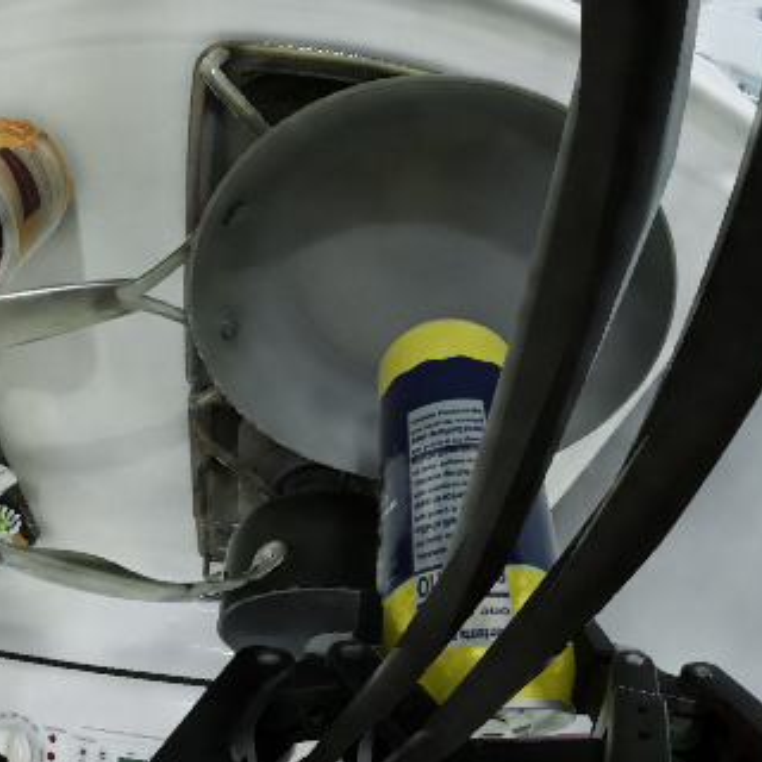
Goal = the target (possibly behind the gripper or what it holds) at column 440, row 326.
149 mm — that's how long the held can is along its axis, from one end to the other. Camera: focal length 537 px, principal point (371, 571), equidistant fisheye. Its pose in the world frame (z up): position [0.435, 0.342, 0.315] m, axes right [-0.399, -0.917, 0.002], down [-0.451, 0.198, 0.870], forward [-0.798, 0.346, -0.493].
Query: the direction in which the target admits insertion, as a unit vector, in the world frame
[0.00, 0.00, -1.00]
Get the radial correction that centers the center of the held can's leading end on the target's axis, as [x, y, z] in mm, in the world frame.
[14.5, -2.8, 0.0]
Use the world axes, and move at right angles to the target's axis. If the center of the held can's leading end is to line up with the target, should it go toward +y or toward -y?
-y
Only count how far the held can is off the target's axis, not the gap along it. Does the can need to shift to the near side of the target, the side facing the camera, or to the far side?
near
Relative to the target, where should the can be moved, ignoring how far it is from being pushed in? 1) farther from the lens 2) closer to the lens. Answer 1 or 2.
2
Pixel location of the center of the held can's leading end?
(446, 363)
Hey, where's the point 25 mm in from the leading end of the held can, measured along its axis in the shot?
(451, 403)
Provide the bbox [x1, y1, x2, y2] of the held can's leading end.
[388, 316, 503, 403]
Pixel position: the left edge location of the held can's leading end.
(389, 371)
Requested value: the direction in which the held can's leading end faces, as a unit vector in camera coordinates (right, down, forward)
[0.01, -0.88, 0.47]
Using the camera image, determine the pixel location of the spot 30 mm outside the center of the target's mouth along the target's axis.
(447, 371)
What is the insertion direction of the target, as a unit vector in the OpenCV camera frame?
[0.00, -0.87, 0.49]
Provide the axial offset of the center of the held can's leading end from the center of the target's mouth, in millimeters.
6.3
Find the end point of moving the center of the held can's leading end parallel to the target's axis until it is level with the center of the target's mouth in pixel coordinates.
(444, 354)
